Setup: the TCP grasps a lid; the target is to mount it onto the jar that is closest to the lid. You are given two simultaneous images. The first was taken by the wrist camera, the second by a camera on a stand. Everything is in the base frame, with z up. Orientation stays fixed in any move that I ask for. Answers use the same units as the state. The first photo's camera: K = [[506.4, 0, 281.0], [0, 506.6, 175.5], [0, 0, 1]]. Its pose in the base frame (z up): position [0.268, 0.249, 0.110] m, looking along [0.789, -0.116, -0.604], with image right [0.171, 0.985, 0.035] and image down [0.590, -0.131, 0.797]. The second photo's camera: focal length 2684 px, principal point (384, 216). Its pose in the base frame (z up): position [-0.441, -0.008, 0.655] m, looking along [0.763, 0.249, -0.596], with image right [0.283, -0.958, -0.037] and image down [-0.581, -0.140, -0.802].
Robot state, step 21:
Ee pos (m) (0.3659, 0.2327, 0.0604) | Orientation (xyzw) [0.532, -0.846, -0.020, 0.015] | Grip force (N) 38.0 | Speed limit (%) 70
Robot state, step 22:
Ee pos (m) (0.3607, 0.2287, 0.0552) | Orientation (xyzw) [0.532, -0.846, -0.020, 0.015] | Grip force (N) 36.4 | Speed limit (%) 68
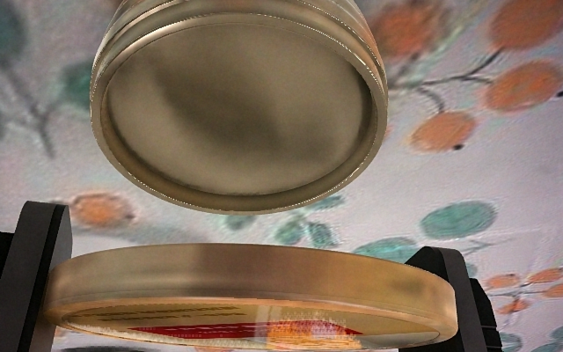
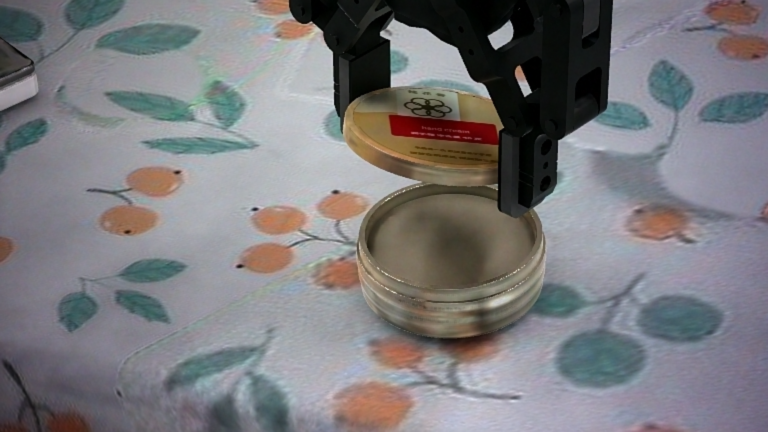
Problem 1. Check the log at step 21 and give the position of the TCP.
(0.3659, 0.2327, 0.0604)
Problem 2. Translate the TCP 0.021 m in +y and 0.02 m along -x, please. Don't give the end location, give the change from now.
(-0.0200, 0.0210, 0.0000)
